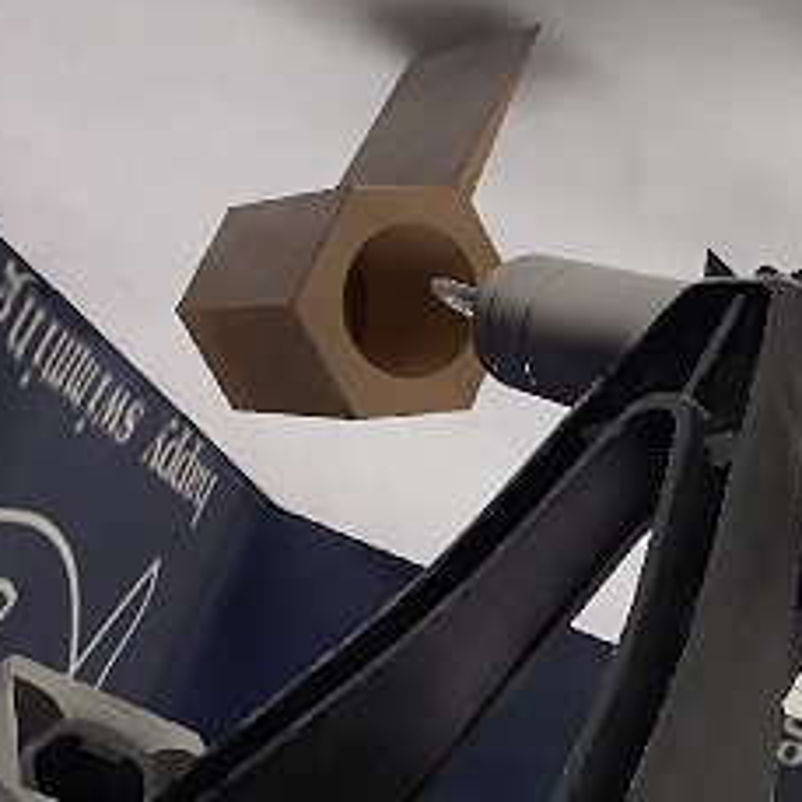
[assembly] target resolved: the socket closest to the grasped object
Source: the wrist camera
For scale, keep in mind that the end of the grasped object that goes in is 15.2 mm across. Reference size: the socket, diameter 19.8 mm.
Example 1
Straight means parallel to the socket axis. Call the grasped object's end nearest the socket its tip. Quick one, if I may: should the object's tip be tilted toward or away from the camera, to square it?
Toward
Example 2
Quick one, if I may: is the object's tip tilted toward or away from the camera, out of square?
Away
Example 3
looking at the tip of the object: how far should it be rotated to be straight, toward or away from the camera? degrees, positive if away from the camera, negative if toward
-3°
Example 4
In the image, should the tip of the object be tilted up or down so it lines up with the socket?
down
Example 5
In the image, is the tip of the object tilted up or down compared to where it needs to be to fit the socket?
up
